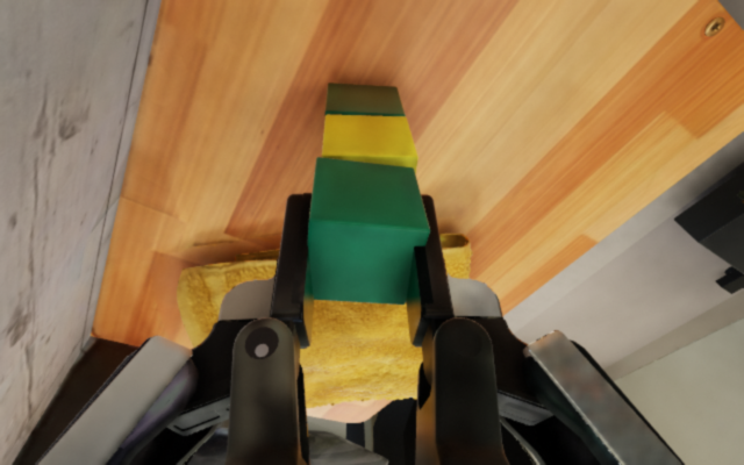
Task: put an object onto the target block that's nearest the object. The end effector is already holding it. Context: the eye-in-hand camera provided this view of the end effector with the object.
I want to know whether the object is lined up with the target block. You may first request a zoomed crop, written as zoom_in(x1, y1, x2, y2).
zoom_in(240, 70, 480, 310)
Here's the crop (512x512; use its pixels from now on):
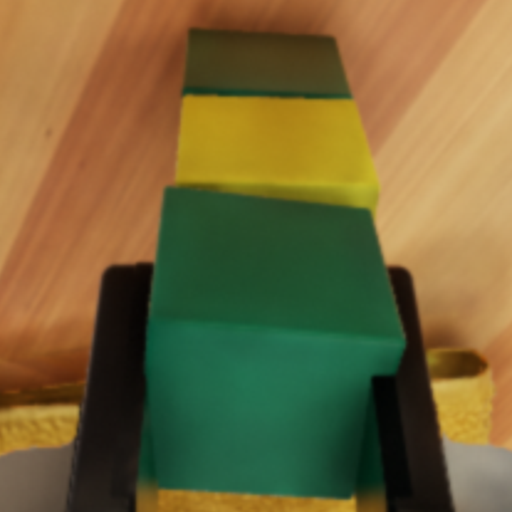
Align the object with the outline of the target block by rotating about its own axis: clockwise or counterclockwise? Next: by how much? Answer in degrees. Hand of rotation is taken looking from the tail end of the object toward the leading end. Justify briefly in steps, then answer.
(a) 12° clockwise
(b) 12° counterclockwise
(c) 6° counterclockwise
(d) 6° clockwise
Across its leading end, its midline runs from (157, 270) to (350, 289)
Matched to the target block, that would run from (157, 278) to (351, 280)
So it's rolled about 6° clockwise
=> c
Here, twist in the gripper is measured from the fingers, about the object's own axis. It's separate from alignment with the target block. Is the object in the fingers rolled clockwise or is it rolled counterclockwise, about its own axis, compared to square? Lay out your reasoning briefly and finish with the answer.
Across its leading end, its midline runs from (157, 270) to (350, 289)
Square in the fingers, that would run from (157, 279) to (351, 280)
So it's rolled about 7° clockwise
=> clockwise
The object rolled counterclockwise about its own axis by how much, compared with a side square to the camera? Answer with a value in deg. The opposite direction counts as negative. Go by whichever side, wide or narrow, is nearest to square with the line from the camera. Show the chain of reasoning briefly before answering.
Across its leading end, its midline runs from (157, 270) to (350, 289)
Square to the camera, that would run from (157, 284) to (352, 275)
So it's rolled about 10° clockwise
=> -10
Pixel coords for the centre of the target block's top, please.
(274, 268)
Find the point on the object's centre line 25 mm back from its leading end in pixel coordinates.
(261, 397)
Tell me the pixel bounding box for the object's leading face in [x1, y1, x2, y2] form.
[152, 182, 372, 359]
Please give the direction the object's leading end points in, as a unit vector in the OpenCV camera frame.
[-0.05, -0.66, 0.75]
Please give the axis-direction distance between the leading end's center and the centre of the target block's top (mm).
2.7 mm
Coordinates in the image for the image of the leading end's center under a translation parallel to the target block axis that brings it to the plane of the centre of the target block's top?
(254, 269)
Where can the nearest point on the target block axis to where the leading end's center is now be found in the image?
(274, 278)
